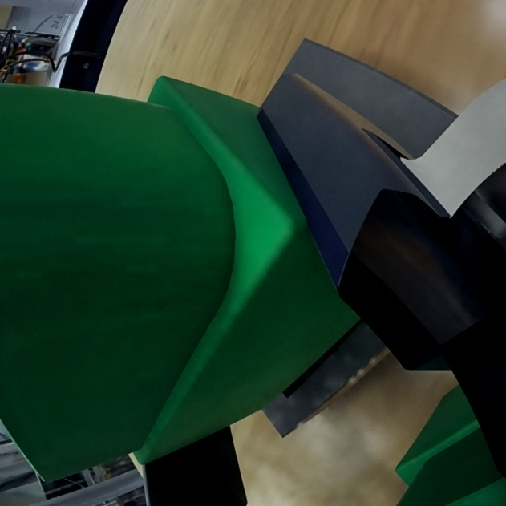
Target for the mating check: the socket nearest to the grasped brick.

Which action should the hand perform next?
Twist the grasped brick 3° anticlockwise, as seen from its rear end. Move the grasped brick 1 mm toward the top of the picture and 2 mm away from the viewer. Then guide it straight in.
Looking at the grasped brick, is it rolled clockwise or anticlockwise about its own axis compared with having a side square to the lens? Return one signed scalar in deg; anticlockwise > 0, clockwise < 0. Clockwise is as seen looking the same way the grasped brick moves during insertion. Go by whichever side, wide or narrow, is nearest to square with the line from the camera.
+33
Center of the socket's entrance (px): (309, 284)
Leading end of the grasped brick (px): (289, 291)
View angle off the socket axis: 38°
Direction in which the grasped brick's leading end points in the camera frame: [0.61, -0.10, 0.79]
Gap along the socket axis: 10 mm
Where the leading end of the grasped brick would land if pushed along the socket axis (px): (316, 285)
